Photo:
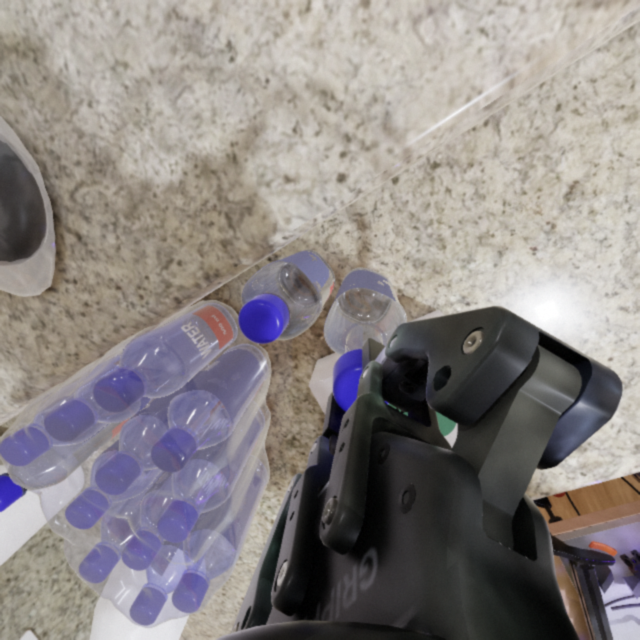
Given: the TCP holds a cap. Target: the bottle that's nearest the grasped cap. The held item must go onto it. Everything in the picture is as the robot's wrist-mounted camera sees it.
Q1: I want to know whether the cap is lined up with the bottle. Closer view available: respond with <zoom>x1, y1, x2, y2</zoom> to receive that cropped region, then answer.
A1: <zoom>310, 300, 430, 420</zoom>
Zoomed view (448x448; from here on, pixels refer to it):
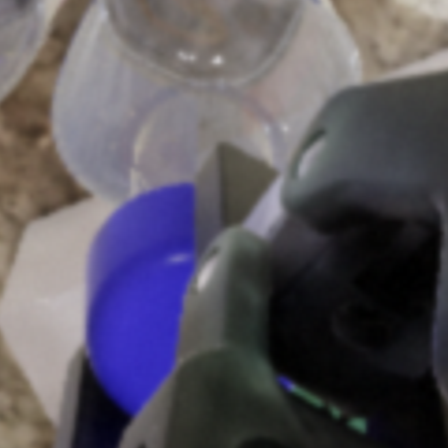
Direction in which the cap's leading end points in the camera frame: [0.05, -0.34, 0.94]
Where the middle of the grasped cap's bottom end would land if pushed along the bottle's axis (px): (190, 191)
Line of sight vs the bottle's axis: 24°
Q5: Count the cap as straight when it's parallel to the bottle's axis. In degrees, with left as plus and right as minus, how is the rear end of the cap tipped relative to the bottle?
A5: -5°
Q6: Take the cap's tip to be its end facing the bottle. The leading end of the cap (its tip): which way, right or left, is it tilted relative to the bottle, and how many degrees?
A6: Left, 5°
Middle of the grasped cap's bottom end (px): (187, 275)
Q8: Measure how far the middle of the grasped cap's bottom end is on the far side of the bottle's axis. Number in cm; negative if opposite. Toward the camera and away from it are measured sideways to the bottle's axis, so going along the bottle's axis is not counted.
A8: 0.0
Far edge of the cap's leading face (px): (185, 363)
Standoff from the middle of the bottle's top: 3.1 cm
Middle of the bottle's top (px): (201, 190)
